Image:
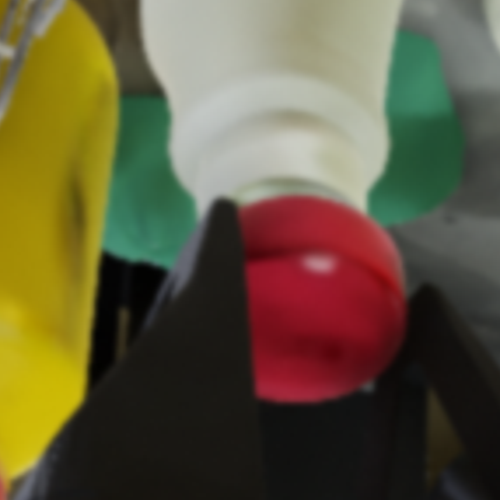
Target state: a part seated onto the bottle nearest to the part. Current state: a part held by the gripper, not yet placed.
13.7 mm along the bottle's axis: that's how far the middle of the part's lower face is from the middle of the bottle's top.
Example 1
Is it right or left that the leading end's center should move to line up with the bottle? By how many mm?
left, 2.2 mm
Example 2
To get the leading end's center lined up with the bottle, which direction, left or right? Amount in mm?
left, 2.2 mm
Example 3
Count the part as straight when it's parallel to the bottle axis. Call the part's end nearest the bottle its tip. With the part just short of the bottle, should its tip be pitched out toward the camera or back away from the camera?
Out toward the camera
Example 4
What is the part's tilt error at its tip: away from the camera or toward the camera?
The tip is off by 12° away from the camera.
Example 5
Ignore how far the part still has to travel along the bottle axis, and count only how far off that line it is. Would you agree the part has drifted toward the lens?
Yes
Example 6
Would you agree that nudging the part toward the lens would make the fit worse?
Yes
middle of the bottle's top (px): (283, 236)
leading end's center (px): (296, 279)
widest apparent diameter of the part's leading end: 211 px
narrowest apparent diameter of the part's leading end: 159 px
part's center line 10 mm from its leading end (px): (297, 317)
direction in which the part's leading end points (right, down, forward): [-0.03, -0.58, 0.81]
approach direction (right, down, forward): [-0.06, -0.74, 0.67]
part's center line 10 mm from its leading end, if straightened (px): (299, 325)
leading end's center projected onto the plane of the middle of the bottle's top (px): (293, 221)
